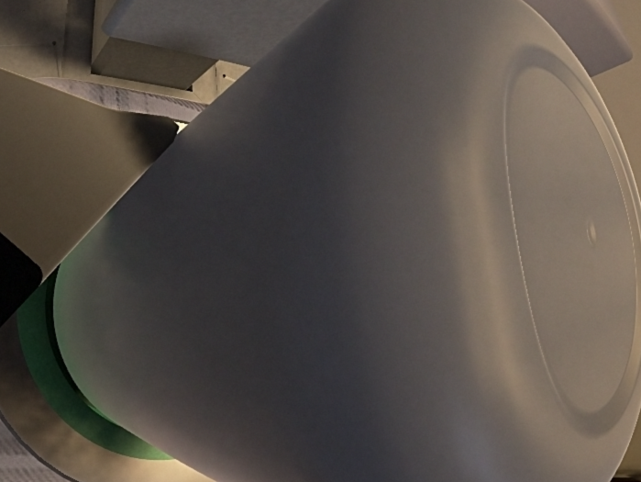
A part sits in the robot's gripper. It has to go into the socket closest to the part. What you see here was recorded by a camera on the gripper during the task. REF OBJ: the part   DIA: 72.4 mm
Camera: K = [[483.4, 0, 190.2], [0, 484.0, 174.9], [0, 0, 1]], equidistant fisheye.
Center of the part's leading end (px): (188, 308)
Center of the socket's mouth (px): (176, 307)
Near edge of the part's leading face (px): (52, 310)
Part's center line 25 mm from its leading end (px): (232, 303)
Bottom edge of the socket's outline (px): (180, 434)
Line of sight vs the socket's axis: 25°
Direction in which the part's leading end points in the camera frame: [-0.40, 0.29, 0.87]
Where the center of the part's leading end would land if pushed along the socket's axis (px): (173, 309)
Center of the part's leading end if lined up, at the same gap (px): (191, 306)
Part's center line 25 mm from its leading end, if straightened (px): (239, 306)
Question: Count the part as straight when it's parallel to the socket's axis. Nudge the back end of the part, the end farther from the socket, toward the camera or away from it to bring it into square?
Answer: Away from it
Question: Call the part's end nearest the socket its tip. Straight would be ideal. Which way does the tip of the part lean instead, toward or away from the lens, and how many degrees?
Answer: Away from the lens, 4°
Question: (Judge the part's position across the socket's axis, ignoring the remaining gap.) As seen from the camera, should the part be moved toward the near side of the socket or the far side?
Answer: far
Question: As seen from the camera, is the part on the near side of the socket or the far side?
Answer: near
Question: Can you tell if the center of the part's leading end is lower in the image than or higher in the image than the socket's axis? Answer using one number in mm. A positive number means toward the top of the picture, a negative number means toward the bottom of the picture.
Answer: -0.5
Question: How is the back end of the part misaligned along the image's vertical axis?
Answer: Tilted up
